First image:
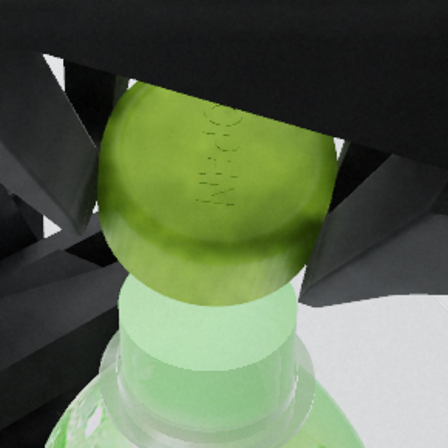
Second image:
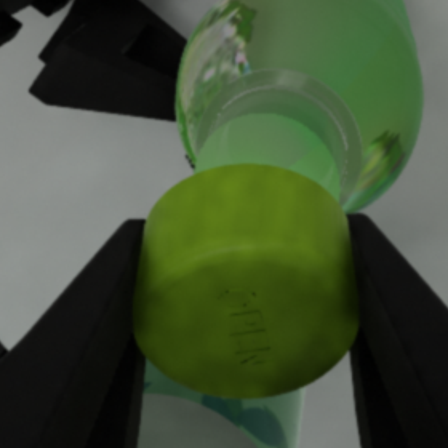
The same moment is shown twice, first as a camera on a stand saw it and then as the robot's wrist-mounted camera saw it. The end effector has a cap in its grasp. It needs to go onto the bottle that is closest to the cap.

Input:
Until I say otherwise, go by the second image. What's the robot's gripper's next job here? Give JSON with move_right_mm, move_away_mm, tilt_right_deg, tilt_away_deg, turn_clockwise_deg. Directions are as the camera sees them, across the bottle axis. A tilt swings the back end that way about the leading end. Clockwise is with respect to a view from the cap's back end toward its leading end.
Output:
{"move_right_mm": -0.3, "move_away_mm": -0.3, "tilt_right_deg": -15, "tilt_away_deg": -17, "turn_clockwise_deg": 0}
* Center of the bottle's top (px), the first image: (207,302)
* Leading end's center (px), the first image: (210,200)
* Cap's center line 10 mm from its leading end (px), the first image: (217,164)
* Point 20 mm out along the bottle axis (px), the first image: (210,195)
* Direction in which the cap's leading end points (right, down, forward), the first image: [-0.02, 0.52, 0.86]
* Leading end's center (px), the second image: (247,244)
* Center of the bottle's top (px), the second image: (265,185)
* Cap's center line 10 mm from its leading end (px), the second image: (246,305)
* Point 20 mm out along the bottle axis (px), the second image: (245,243)
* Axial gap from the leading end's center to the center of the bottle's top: 19.5 mm
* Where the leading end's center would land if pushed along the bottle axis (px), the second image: (266,187)
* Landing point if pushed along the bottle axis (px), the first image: (208,304)
